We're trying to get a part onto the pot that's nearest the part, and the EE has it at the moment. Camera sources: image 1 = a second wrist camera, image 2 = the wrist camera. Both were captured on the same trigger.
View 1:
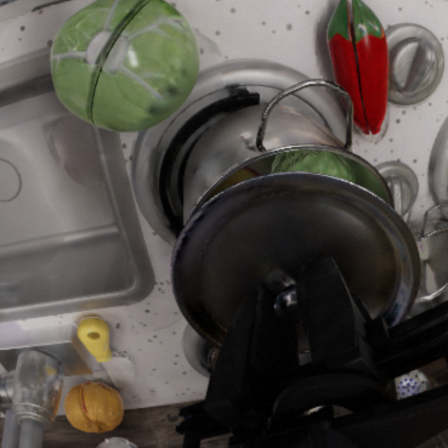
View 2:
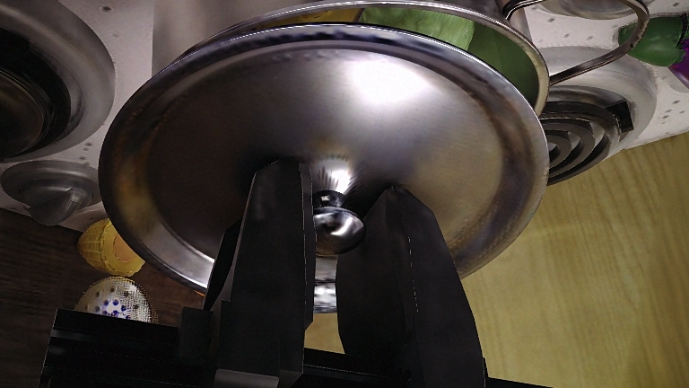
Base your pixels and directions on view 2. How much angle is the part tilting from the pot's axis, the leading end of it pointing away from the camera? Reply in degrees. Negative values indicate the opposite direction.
17
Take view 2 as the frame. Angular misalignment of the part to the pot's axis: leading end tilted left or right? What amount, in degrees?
right, 2°
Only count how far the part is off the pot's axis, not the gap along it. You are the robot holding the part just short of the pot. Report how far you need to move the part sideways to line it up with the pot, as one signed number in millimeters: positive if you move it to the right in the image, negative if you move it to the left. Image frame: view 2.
+6.3 mm
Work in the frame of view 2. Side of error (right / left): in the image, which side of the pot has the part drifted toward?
Left
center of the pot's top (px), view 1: (295, 250)
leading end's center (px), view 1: (295, 284)
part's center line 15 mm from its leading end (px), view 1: (295, 310)
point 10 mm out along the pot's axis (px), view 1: (302, 266)
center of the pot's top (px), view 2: (348, 129)
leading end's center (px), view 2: (326, 185)
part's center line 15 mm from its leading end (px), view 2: (328, 239)
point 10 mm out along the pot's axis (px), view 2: (352, 167)
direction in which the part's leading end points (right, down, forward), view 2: [-0.05, -0.77, 0.63]
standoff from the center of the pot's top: 13.9 mm
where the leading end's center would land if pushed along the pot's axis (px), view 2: (321, 130)
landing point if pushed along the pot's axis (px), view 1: (286, 261)
